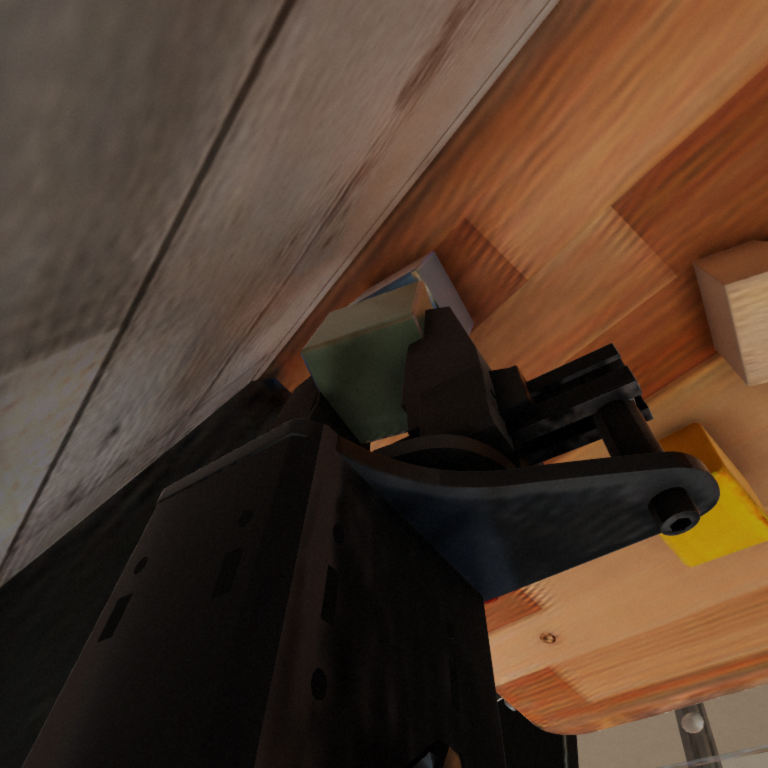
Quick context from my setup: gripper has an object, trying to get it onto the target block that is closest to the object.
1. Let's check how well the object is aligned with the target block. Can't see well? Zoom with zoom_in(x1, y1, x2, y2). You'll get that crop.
zoom_in(280, 160, 520, 400)
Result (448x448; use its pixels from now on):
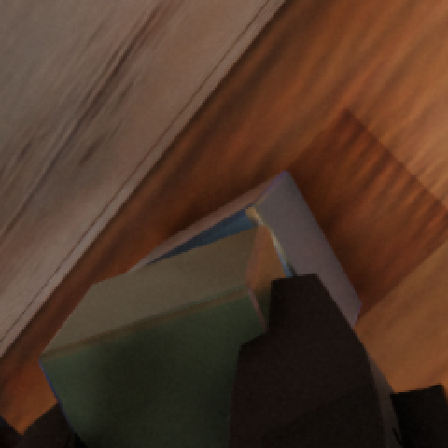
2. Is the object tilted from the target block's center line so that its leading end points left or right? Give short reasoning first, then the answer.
Leading end at (210, 339)
20 mm back along its center line: (193, 392)
If it were straight, that would be at (172, 390)
The difference has a component of 20.4 px right
At about 6.94 px/mm, that's 20.4 / 6.94 = 2.9 mm
Its back end leans asin(2.9 / 20) = 8° that way, so its leading end points left
Final answer: Left
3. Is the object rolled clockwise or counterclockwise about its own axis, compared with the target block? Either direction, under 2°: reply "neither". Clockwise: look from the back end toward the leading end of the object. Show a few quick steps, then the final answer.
Across its leading end, its midline runs from (126, 366) to (299, 310)
Matched to the target block, that would run from (134, 380) to (292, 294)
So it's rolled about 11° clockwise
Final answer: Clockwise
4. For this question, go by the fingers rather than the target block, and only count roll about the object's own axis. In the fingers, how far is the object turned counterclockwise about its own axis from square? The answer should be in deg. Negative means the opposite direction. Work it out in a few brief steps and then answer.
Across its leading end, its midline runs from (126, 366) to (299, 310)
Square in the fingers, that would run from (134, 381) to (291, 293)
So it's rolled about 11° clockwise
Final answer: -11
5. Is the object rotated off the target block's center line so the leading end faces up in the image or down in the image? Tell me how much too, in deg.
0°
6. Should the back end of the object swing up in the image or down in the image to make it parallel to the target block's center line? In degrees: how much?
0°
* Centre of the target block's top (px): (222, 323)
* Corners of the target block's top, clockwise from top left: (106, 287), (252, 202), (343, 362), (196, 429)
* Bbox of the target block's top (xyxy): [106, 202, 343, 429]
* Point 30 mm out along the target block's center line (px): (167, 398)
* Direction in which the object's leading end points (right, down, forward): [0.13, -0.45, 0.88]
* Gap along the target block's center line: 7.6 mm
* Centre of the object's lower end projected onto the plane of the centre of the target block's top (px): (222, 322)
